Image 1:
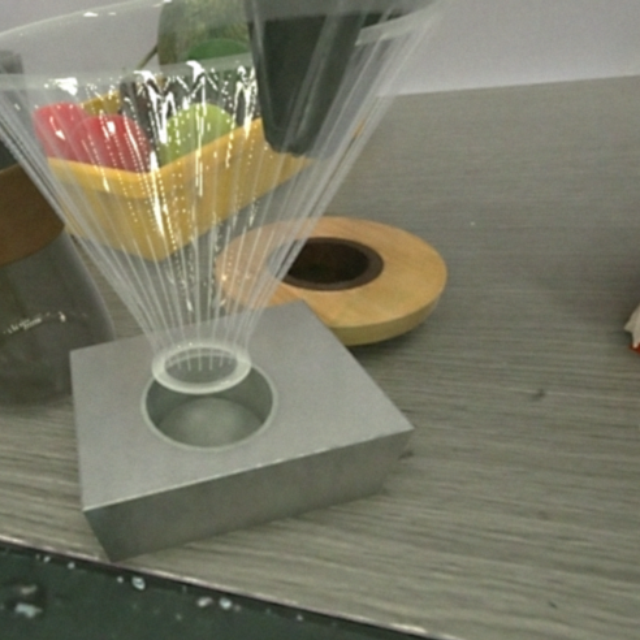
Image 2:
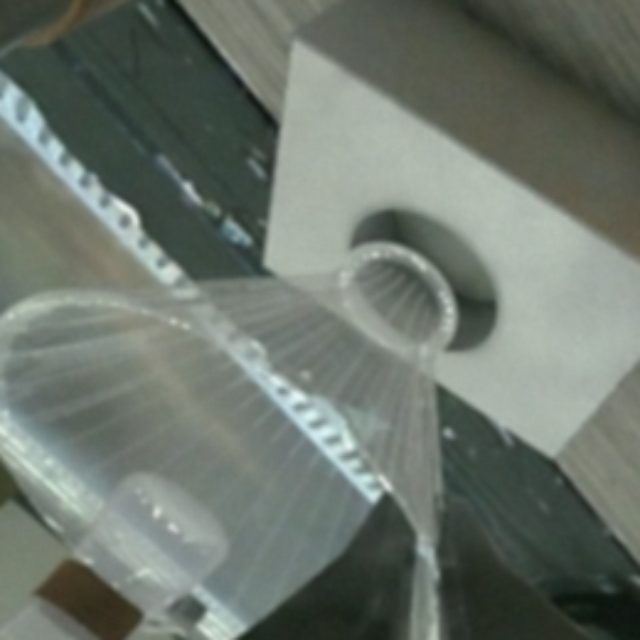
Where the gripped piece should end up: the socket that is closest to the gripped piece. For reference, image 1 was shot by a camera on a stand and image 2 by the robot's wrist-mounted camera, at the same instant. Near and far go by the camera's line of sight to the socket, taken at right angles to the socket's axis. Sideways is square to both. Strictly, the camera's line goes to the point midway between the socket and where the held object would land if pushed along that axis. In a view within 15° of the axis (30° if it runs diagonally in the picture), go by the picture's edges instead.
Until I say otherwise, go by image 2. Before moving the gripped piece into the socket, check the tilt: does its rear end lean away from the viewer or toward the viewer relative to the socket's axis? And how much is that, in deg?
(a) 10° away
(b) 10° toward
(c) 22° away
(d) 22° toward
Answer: b
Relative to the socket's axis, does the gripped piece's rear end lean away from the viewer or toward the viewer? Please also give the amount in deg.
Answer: Toward, 10°
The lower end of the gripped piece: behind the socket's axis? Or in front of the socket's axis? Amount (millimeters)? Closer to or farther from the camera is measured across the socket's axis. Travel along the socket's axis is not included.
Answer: In front, 2.9 mm
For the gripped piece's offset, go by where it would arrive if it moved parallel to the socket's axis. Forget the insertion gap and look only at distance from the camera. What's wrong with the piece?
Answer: Too close to the camera.
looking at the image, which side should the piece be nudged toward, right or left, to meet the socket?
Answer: right
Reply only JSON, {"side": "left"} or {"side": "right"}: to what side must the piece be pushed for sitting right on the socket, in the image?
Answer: {"side": "right"}
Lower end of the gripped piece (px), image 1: (200, 366)
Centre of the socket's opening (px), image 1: (207, 396)
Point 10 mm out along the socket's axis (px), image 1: (207, 376)
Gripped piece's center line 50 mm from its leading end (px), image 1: (193, 204)
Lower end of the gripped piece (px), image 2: (397, 301)
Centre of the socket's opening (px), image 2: (421, 285)
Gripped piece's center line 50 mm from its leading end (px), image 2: (292, 422)
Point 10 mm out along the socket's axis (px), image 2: (401, 307)
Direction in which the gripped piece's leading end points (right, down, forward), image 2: [0.39, -0.61, 0.69]
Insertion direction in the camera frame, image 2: [0.48, -0.67, 0.56]
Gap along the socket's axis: 11.8 mm
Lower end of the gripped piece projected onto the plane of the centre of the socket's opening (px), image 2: (420, 274)
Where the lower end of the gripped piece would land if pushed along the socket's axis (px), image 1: (202, 391)
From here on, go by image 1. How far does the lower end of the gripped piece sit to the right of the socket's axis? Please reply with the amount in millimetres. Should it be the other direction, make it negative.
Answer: -2.0
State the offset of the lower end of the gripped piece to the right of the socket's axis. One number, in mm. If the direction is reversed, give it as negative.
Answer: -2.0
